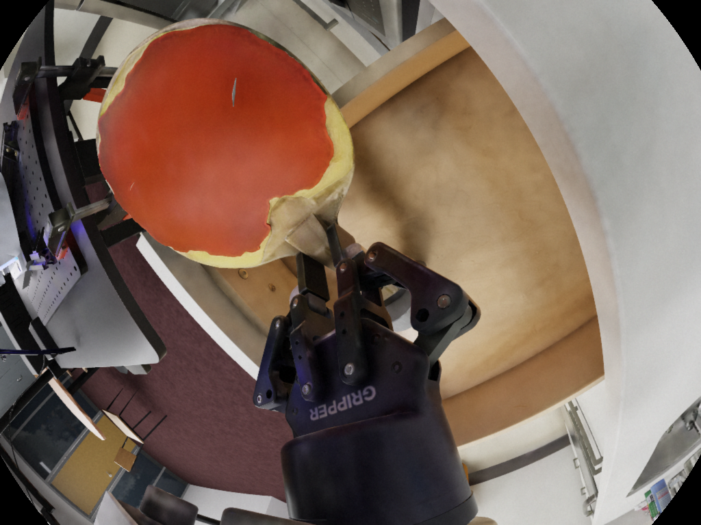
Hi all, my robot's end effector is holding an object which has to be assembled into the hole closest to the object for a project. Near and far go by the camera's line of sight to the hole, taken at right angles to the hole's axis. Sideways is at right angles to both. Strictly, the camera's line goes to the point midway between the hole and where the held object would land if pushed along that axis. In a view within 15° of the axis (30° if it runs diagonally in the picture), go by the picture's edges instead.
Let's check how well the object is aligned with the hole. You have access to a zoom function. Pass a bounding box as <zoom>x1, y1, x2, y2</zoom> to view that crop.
<zoom>280, 190, 440, 350</zoom>
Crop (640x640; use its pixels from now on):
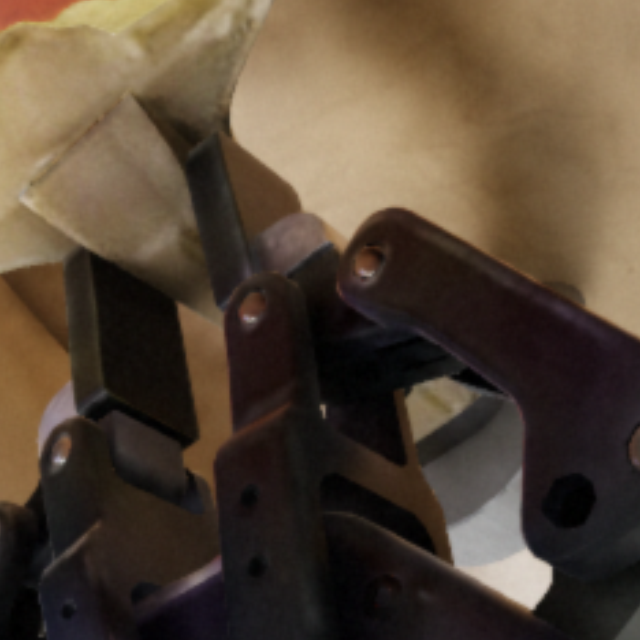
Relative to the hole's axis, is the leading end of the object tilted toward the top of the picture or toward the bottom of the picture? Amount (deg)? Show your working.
Leading end at (429, 387)
50 mm back along its center line: (281, 277)
If it were straight, that would be at (281, 280)
The difference has a component of 2.8 px toward the top of the picture
At about 5.24 px/mm, that's 2.8 / 5.24 = 0.5 mm
Its back end leans asin(0.5 / 50) = 1° that way, so its leading end points toward the bottom of the picture
So: Down, 1°
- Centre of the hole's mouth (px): (432, 401)
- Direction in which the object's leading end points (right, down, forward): [0.65, 0.48, 0.60]
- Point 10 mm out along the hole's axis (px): (406, 383)
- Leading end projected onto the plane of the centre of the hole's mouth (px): (441, 396)
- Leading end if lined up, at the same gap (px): (419, 392)
